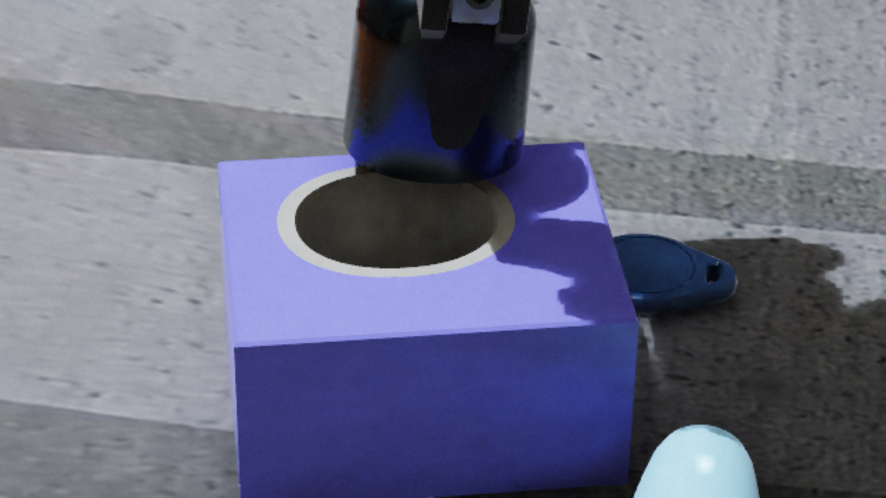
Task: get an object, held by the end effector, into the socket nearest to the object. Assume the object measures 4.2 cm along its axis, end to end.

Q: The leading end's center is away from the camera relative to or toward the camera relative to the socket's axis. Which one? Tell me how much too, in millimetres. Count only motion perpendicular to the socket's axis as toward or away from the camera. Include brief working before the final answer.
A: Leading end at (433, 142), socket at (396, 218)
Gap along the axis ≈ 6.1 mm
Pushed straight in, it lands at (432, 167)
Its miss has a component of 51.1 px away from the camera
Scale that way ≈ 2.71 px/mm
Offset = 51.1 / 2.71 = 18.9 mm
Answer: 18.9 mm away
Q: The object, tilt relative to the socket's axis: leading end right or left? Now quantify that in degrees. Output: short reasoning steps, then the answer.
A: Leading end at (433, 142)
10 mm back along its center line: (437, 101)
If it were straight, that would be at (433, 101)
The difference has a component of 3.9 px right
At about 4.91 px/mm, that's 3.9 / 4.91 = 0.8 mm
Its top leans asin(0.8 / 10) = 5° that way, so its leading end points left
Answer: 5° left
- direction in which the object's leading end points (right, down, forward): [-0.09, 0.82, 0.56]
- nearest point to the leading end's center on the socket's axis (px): (396, 193)
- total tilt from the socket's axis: 5°
